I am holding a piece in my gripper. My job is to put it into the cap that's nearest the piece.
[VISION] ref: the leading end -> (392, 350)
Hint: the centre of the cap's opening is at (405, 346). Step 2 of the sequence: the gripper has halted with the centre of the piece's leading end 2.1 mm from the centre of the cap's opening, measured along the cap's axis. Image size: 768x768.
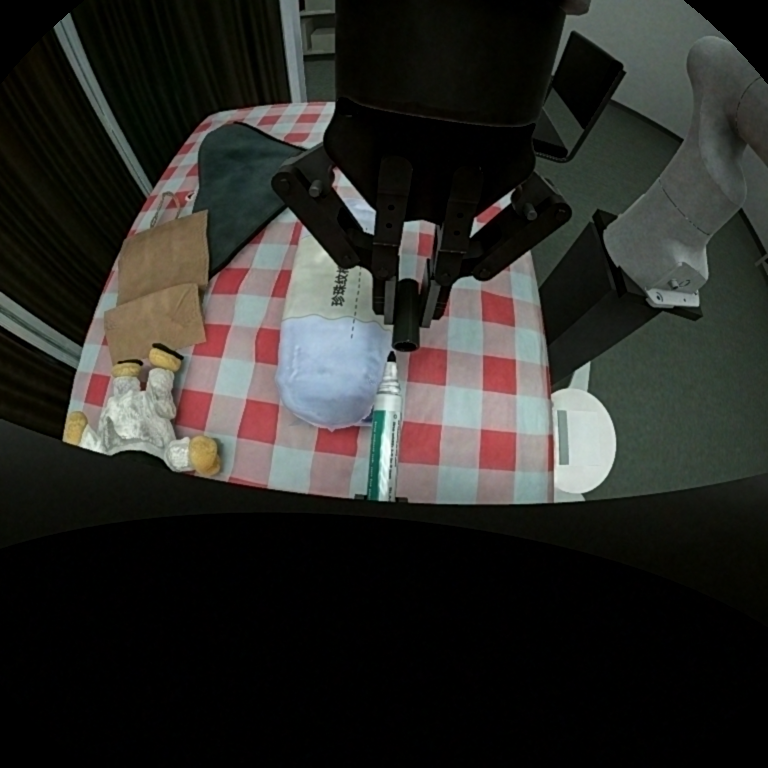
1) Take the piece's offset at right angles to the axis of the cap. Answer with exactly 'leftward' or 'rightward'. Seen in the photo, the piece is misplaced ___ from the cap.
leftward

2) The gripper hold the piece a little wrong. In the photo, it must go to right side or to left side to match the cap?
Right side

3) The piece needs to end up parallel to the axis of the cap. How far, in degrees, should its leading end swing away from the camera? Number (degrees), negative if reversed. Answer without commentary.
4.9

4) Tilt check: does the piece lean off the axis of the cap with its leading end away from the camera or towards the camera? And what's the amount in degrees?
4.9° towards

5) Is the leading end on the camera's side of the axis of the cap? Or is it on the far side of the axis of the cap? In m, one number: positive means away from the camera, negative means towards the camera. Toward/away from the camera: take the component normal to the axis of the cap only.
0.0020

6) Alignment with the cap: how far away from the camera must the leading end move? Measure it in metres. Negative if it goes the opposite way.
-0.0020

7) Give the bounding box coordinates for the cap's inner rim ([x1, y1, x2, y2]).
[394, 342, 416, 351]

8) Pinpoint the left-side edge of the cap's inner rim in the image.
(394, 346)

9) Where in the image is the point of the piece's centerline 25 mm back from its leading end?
(389, 393)

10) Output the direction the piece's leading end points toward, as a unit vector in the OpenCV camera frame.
[0.08, -0.97, 0.21]

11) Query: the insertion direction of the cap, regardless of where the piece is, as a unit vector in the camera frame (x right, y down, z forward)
[0.07, -0.95, 0.30]

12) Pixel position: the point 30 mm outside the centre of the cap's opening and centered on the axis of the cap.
(403, 397)

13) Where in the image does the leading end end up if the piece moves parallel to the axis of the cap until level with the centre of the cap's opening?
(392, 347)

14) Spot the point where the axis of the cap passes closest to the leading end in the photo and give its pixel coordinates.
(405, 350)

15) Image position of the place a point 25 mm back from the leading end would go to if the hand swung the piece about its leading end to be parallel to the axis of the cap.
(389, 392)
